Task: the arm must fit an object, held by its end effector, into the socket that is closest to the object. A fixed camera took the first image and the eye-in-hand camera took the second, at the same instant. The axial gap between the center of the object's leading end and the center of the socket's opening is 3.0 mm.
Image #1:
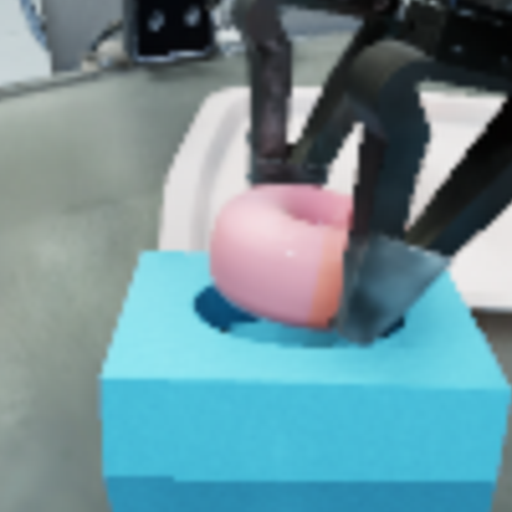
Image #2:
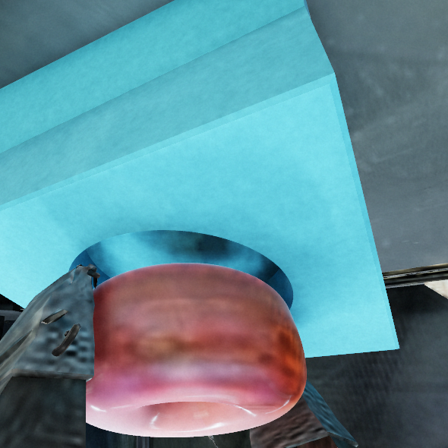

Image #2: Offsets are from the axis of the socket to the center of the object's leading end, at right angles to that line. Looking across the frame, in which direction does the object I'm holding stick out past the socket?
To the right.
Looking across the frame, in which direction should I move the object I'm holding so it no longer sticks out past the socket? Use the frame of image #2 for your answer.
To the left.
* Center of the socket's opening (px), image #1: [300, 306]
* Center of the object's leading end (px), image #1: [303, 297]
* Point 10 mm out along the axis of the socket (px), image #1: [303, 273]
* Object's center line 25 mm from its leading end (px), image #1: [321, 214]
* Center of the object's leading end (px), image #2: [180, 309]
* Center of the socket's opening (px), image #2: [178, 299]
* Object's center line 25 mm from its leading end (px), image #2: [183, 411]
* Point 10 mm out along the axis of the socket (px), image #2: [174, 334]
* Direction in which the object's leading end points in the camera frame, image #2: [-0.02, -0.74, 0.68]
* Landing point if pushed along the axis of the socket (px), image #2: [181, 300]
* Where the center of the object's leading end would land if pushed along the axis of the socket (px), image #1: [302, 307]
